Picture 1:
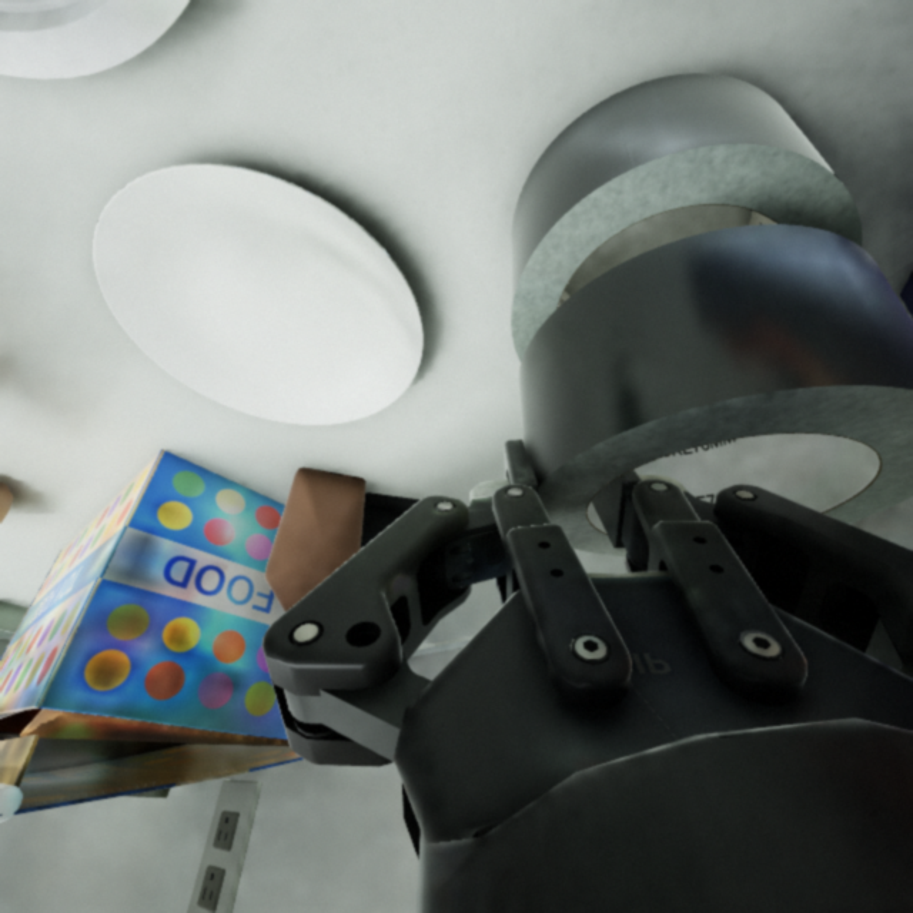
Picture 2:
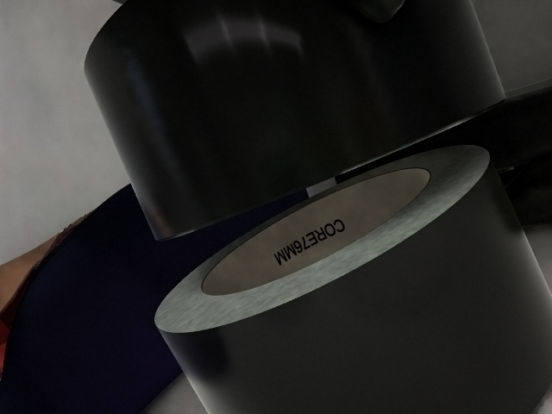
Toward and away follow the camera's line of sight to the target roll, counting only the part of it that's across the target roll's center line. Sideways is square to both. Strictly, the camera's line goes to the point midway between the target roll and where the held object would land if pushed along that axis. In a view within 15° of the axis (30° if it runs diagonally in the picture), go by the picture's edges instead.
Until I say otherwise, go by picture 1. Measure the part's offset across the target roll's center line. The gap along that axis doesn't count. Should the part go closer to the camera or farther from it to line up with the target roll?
Closer
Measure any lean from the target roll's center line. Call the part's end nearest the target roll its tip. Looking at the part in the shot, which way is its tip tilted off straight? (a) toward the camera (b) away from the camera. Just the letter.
a
